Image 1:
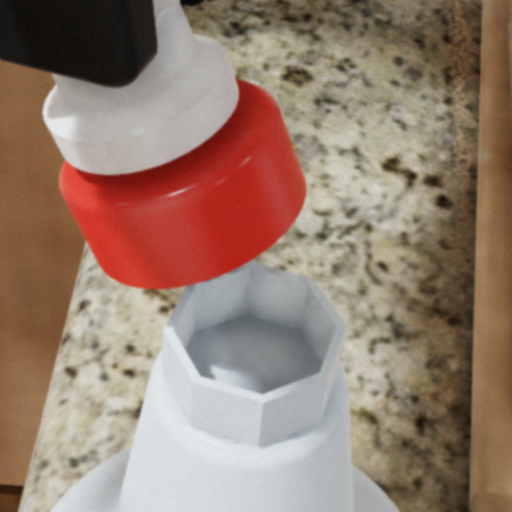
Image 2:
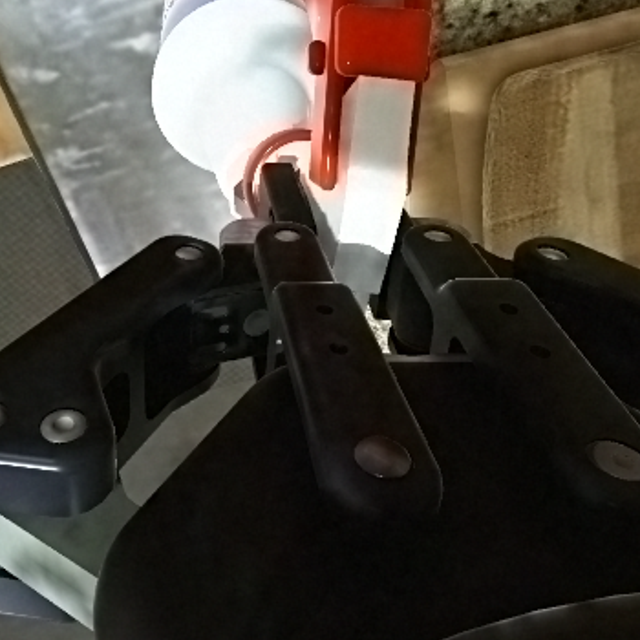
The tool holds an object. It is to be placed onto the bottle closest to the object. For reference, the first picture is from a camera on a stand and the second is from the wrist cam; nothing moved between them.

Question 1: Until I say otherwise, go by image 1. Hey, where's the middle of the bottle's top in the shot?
[256, 328]

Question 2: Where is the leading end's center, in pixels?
[200, 214]

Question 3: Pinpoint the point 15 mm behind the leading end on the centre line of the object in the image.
[164, 132]

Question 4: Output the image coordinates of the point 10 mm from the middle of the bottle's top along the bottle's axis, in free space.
[260, 284]

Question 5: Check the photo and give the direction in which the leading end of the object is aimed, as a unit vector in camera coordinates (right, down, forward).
[0.24, 0.75, 0.61]

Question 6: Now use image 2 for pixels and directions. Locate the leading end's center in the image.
[296, 182]

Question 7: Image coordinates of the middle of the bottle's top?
[268, 196]

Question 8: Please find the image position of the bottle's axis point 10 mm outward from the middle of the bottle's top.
[272, 213]

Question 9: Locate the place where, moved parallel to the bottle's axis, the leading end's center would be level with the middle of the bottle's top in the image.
[290, 162]

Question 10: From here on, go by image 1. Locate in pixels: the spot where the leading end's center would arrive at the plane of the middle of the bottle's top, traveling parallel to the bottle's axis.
[197, 271]

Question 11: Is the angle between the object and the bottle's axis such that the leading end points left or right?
right

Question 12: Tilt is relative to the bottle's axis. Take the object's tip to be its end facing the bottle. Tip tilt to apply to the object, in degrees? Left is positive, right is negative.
+22°

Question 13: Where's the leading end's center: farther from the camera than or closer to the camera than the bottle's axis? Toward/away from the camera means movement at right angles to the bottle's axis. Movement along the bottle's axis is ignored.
farther

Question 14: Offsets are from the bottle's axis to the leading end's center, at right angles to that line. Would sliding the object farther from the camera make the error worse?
Yes

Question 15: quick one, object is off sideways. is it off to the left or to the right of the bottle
to the left

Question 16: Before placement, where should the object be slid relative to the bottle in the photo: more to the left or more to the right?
It should be slid more to the right.

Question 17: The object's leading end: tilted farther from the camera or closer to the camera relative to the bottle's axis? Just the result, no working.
closer

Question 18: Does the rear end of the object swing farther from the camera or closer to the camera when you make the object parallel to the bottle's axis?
closer

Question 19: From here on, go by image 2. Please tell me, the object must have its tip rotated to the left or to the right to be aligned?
To the right.

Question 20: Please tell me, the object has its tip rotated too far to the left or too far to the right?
Too far to the left.
